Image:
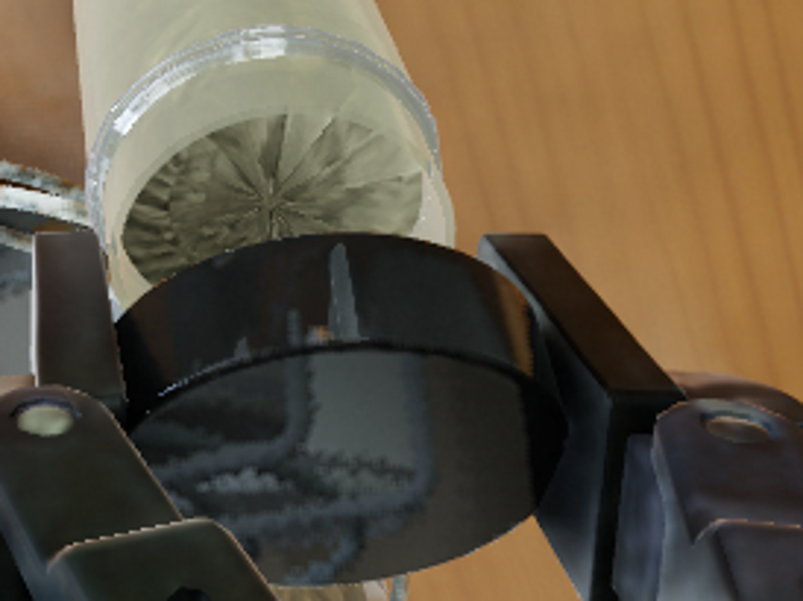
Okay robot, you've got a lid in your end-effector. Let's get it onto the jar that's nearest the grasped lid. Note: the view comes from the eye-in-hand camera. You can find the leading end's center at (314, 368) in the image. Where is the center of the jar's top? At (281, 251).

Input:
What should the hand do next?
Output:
Swing the lid's tail end 4.4° right and 13.9° closer to the camera, pivoting on its leading end. Move the lid 2.2 mm farther from the camera. Then slide it straight on.
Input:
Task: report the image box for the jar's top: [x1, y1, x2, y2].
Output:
[107, 103, 456, 384]
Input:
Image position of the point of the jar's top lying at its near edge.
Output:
(243, 109)
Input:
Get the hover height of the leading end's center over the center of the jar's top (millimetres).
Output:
21.9 mm
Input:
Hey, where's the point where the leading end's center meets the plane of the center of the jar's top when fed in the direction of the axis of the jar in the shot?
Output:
(279, 236)
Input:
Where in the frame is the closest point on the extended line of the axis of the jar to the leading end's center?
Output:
(317, 385)
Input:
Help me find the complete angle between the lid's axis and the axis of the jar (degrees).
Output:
14.6°
